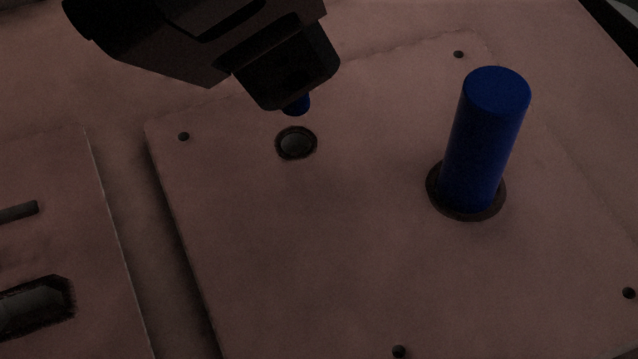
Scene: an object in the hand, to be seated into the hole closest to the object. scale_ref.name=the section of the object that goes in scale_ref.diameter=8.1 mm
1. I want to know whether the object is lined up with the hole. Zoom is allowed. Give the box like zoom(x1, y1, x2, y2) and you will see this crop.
zoom(240, 70, 350, 180)
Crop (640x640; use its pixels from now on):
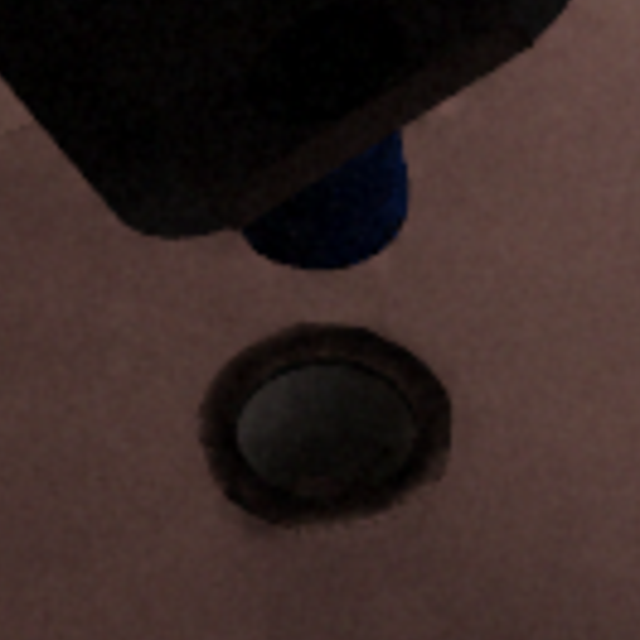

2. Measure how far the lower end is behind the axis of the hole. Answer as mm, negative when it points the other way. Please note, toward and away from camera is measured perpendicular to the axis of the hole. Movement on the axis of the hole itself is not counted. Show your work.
Lower end at (323, 209), hole at (326, 426)
Gap along the axis ≈ 15.9 mm
Pushed straight in, it lands at (324, 419)
Its miss has a component of 6.4 px away from the viewer
Scale that way ≈ 15.94 px/mm
Offset = 6.4 / 15.94 = 0.4 mm
=> 0.4

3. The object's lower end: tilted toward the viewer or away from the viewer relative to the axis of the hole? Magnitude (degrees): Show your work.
If it were straight, the object would be seen about 41° from end-on
It's seen about 39° from end-on
Its top leans 41 - 39 = 2° toward the viewer, so its lower end points away from the viewer
=> 2° away
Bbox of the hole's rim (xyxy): [236, 357, 415, 497]
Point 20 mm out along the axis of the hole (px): (324, 157)
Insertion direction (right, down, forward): [-0.02, 0.58, 0.82]
